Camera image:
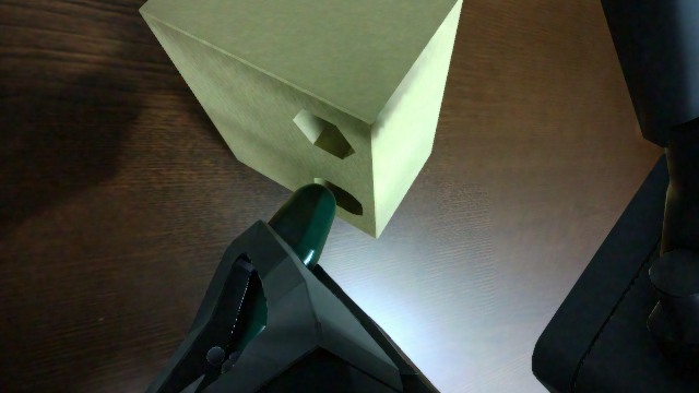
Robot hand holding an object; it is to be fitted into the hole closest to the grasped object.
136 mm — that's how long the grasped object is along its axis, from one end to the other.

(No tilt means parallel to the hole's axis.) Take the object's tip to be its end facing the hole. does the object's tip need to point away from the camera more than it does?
no
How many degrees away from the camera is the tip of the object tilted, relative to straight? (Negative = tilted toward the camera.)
5°
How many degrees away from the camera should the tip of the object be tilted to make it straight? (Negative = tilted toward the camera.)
-5°
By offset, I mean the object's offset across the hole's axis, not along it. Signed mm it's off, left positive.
6 mm
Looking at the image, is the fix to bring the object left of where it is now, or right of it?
The fix is to bring it right.
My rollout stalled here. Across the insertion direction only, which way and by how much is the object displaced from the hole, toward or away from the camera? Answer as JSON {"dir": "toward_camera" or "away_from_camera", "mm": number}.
{"dir": "toward_camera", "mm": 8}
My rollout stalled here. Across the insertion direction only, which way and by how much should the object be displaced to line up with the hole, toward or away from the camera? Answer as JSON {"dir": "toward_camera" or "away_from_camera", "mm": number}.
{"dir": "away_from_camera", "mm": 8}
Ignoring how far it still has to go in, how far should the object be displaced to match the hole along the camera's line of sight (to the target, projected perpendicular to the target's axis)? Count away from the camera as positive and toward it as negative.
+8 mm
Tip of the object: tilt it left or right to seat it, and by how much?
Right by 5°
